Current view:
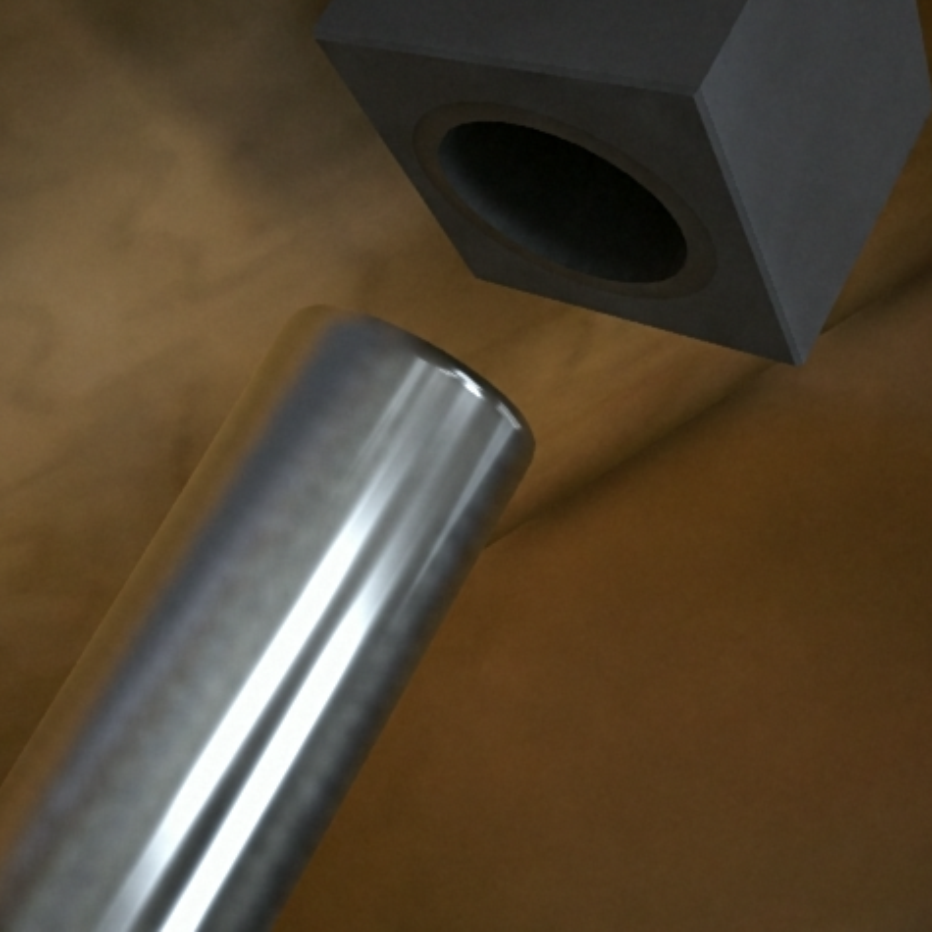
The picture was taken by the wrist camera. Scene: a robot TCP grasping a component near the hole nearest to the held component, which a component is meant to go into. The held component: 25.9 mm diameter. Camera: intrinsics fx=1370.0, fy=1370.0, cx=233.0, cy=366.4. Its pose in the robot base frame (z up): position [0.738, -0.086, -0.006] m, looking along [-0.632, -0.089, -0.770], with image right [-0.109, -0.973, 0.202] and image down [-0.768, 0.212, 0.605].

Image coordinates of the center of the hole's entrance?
(558, 206)

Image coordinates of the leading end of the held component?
(417, 374)

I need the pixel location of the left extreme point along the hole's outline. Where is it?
(439, 142)

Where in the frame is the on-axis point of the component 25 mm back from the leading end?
(280, 607)

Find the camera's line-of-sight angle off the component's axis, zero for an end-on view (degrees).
75

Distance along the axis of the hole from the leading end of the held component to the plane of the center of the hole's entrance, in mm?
23 mm

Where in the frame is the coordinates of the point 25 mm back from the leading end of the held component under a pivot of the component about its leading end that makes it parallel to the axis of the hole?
(282, 608)

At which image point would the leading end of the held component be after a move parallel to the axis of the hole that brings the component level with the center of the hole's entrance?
(532, 173)

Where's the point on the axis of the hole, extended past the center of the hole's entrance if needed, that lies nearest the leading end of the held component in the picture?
(446, 403)

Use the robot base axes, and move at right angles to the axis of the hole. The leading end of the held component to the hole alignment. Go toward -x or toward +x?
-x

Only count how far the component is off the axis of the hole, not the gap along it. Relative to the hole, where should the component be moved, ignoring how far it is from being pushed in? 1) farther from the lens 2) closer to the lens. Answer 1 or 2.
1

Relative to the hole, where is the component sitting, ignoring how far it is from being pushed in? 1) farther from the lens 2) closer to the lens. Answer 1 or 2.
2

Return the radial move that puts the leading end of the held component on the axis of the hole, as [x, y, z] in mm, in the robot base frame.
[-4.5, -2.9, -0.1]

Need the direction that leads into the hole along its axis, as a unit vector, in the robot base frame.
[0.45, -0.69, -0.57]
